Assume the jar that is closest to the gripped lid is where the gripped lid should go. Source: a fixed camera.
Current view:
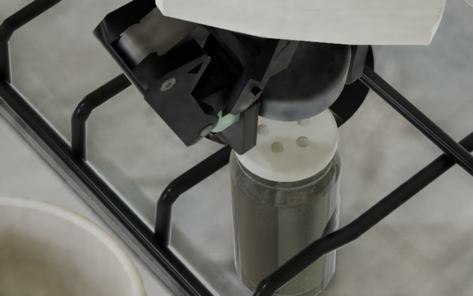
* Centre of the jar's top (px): (285, 130)
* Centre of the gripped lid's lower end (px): (285, 67)
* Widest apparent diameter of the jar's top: 104 px
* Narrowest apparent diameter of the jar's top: 83 px
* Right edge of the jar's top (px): (338, 130)
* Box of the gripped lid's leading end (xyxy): [223, 14, 346, 122]
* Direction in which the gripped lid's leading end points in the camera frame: [-0.04, 0.45, 0.89]
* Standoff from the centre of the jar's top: 36.5 mm
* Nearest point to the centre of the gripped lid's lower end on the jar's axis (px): (284, 68)
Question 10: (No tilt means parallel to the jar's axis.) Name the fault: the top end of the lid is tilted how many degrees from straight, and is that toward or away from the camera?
9 degrees toward the camera
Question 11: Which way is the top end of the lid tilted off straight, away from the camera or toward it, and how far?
Toward the camera, 9 degrees
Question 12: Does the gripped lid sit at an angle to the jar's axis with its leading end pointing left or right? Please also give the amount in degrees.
4 degrees left
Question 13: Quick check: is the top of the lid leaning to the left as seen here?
No.
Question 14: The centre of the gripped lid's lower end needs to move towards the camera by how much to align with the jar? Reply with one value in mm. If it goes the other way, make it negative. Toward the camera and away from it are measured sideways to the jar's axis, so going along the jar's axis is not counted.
0.3
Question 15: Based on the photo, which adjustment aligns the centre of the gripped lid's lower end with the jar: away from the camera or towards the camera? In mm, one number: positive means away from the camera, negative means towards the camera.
-0.3
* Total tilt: 10 degrees
